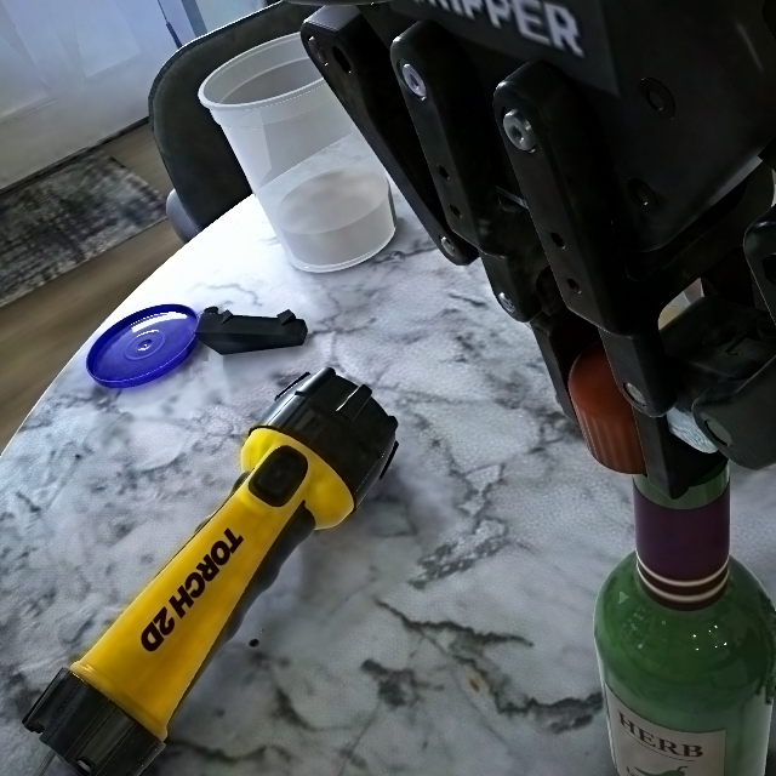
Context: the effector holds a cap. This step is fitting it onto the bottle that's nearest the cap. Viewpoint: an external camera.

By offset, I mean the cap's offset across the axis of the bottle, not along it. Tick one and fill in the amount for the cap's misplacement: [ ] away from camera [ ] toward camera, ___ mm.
Away from camera, 4.0 mm
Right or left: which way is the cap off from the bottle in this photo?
It's off to the left.
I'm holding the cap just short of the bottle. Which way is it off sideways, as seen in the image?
Left.
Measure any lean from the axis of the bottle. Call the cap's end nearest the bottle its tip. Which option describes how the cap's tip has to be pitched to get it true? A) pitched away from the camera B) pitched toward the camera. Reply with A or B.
B
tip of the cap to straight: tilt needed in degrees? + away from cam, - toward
-9°
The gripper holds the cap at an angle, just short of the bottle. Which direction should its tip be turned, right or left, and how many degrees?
Left, 5 degrees
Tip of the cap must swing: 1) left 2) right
1
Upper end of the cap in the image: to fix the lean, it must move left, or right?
right
